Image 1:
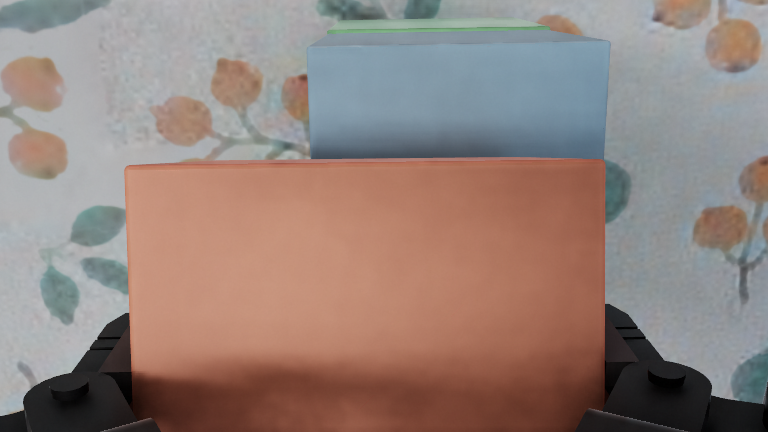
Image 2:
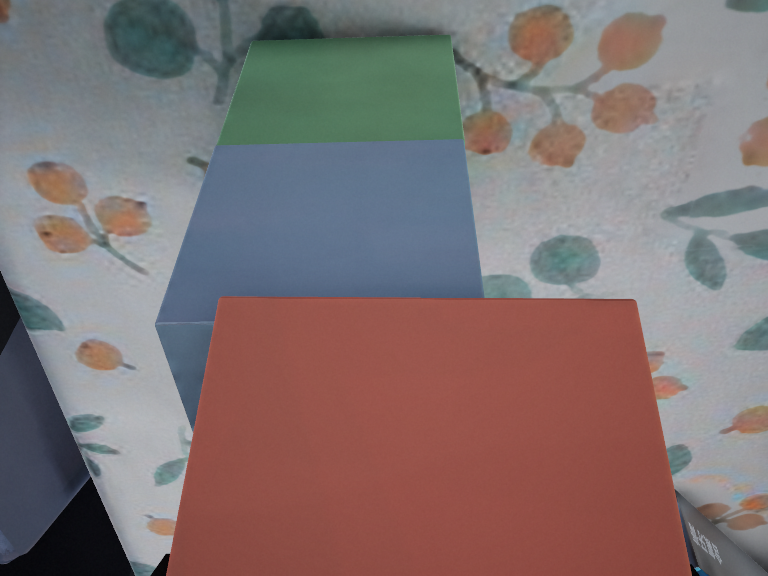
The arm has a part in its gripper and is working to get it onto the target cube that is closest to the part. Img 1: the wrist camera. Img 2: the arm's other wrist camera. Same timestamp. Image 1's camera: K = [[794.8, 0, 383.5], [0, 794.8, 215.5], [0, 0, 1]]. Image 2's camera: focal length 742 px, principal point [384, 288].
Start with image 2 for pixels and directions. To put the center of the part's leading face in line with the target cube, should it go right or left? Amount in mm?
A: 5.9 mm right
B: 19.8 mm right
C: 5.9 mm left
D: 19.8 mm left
D
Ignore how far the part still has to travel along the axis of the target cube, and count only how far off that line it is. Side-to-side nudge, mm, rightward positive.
-19.8 mm
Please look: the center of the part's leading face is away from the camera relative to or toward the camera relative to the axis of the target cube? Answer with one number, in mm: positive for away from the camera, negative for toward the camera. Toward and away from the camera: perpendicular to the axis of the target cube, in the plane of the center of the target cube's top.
-26.0
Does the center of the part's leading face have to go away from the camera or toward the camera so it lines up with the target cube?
Away
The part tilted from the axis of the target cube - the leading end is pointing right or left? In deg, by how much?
1° right
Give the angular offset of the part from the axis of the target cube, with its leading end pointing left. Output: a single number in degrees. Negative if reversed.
-1
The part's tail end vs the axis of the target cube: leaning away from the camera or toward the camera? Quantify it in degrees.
12° away
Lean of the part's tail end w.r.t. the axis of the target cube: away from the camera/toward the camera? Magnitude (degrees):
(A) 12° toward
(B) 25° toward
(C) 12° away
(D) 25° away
C
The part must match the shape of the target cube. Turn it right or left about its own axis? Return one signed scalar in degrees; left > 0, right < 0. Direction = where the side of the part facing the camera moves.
0
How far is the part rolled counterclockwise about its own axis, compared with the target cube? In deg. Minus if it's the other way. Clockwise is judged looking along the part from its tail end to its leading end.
0
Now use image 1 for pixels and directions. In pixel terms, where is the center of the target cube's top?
[456, 193]
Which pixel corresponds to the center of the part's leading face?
[369, 308]
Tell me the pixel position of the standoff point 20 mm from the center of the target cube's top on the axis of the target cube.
[465, 216]
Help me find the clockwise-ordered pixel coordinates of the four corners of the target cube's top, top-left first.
[303, 43], [613, 38], [596, 329], [315, 333]
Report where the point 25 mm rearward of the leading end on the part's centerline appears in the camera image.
[370, 331]
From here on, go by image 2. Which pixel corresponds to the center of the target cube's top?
[333, 424]
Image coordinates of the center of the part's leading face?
[423, 393]
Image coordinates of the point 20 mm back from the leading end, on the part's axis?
[423, 487]
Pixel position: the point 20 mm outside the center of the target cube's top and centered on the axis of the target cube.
[327, 499]
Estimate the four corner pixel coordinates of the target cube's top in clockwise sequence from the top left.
[151, 323], [489, 317], [474, 502], [216, 505]
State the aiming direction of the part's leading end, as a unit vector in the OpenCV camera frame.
[0.03, -0.81, 0.58]
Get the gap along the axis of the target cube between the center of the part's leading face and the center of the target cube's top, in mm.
10.8
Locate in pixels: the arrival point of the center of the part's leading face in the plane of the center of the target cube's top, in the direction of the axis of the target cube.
[422, 354]
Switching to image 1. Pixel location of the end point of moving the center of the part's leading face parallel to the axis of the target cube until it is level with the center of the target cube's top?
[369, 291]
